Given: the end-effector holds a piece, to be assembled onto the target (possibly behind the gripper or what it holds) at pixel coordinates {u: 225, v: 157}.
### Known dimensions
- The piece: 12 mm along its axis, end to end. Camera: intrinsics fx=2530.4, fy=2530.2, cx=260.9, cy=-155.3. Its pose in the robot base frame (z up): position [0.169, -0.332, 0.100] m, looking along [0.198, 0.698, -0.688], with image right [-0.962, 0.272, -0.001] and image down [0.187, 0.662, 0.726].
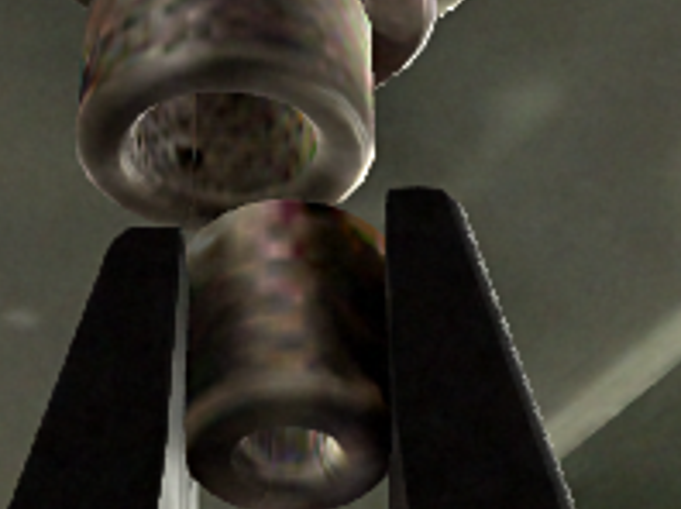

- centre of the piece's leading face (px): x=288, y=257
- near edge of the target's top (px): x=224, y=63
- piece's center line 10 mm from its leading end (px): x=290, y=420
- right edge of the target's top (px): x=376, y=158
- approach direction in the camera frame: [0.00, -0.73, 0.69]
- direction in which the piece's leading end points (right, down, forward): [0.00, -0.69, 0.72]
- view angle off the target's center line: 54°

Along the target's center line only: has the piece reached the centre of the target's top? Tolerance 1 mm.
no
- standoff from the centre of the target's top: 4.7 mm
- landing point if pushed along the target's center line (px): x=288, y=183
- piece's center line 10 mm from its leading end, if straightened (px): x=290, y=425

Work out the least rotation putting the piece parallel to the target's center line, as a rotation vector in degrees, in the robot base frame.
[-3, 1, 0]

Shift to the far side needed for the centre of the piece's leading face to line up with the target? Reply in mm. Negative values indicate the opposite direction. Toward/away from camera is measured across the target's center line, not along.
-2.3

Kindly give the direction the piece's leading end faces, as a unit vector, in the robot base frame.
[0.01, 0.04, -1.00]

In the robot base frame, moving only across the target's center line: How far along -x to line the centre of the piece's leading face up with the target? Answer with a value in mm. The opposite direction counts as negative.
-2.6

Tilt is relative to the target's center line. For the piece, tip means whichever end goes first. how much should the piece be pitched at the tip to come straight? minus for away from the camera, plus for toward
+3°

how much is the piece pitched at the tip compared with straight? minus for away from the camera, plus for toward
-3°
